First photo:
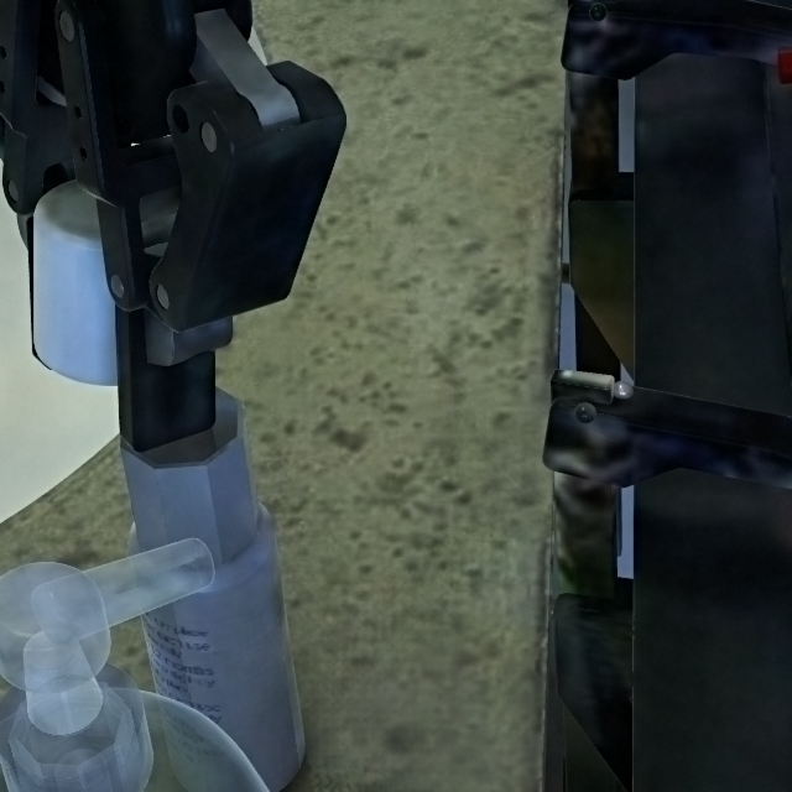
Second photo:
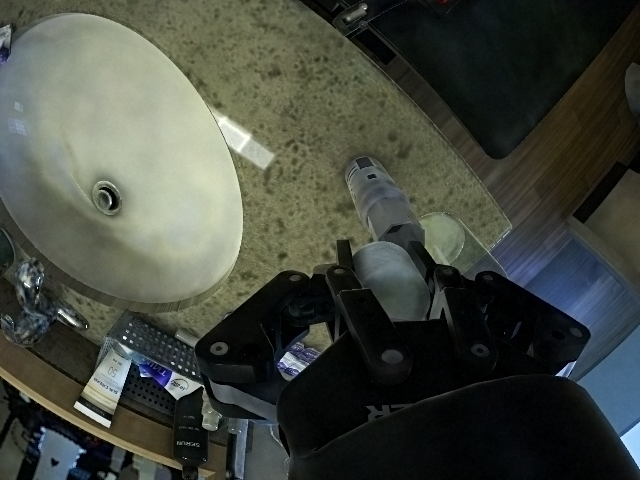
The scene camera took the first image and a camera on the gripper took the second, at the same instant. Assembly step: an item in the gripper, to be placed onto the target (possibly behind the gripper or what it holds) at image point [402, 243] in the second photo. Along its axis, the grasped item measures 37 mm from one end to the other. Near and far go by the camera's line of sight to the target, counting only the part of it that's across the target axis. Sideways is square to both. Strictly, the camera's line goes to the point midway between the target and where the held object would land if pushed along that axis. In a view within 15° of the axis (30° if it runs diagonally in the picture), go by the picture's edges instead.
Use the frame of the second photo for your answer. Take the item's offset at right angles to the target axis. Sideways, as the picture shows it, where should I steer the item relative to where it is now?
Further right
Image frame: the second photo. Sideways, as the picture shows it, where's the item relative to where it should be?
Too far left
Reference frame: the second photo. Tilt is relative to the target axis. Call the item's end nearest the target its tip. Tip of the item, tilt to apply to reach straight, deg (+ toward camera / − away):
13°
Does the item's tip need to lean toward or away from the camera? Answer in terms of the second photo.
It needs to lean toward the camera.
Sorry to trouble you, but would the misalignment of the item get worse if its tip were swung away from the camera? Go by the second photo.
Yes
